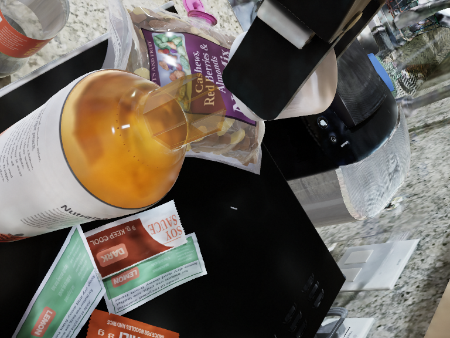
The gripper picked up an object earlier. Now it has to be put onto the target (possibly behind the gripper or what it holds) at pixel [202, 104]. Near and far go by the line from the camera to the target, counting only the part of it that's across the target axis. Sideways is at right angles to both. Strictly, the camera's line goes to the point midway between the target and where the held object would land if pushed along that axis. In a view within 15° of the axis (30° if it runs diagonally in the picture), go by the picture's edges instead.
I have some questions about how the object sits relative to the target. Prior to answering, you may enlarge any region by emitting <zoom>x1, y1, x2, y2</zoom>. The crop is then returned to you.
<zoom>110, 0, 310, 200</zoom>
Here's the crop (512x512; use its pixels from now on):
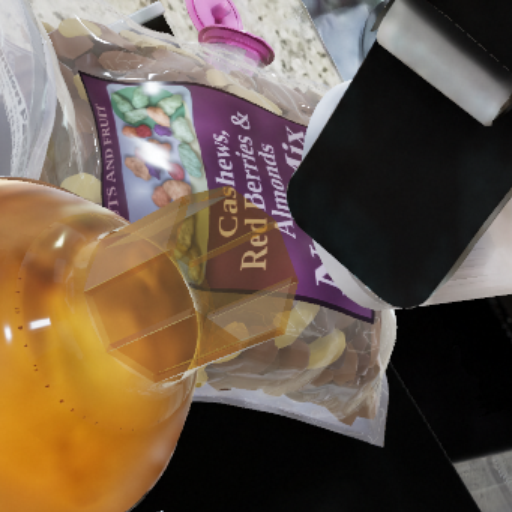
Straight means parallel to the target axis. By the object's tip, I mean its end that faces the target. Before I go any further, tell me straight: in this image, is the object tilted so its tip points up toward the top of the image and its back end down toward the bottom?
Yes
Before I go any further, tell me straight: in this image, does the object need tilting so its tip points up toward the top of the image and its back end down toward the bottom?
No
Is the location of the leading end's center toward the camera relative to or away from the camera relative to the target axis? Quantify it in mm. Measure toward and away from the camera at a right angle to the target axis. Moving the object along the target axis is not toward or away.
Toward, 0.5 mm
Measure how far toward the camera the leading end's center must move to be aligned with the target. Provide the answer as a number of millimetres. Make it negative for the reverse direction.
-0.5
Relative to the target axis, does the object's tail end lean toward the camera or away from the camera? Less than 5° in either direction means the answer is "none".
none
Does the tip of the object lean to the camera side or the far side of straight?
It leans to the camera side, by 3°.
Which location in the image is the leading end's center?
(371, 196)
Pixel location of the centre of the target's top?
(235, 266)
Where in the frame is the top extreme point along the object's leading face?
(341, 81)
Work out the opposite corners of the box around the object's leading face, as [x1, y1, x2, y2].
[301, 81, 431, 310]
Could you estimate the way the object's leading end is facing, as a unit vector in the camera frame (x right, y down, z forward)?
[-0.78, 0.06, 0.62]
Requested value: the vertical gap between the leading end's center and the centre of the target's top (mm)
28.8 mm
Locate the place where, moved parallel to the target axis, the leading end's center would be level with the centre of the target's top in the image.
(231, 262)
